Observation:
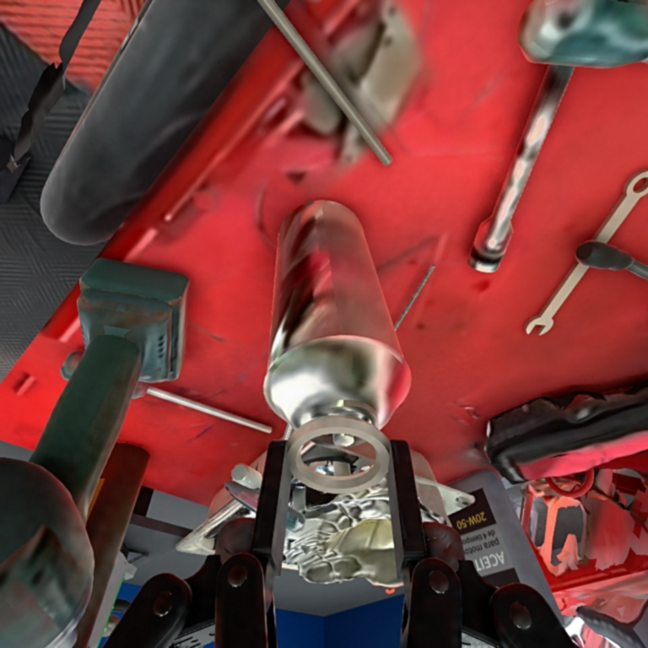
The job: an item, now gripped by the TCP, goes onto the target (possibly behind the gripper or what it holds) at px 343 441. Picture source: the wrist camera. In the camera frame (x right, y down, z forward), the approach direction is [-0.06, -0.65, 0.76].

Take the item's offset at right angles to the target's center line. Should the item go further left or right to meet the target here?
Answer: right
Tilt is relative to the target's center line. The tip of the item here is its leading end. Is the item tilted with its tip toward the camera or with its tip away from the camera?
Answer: It's tilted 9° with its tip away from the camera.
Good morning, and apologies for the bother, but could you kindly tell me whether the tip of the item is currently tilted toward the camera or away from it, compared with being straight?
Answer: Away
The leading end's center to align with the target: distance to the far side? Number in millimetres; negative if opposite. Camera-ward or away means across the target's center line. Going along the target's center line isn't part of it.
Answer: -0.2
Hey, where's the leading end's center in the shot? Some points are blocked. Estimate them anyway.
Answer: (338, 450)
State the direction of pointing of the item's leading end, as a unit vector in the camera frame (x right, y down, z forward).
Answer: [0.05, -0.52, 0.85]
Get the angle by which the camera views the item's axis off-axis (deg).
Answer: 51°
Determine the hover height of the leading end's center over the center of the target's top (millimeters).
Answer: 3.6 mm
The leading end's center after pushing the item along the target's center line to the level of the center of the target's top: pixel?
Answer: (337, 442)
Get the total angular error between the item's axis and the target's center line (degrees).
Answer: 11°
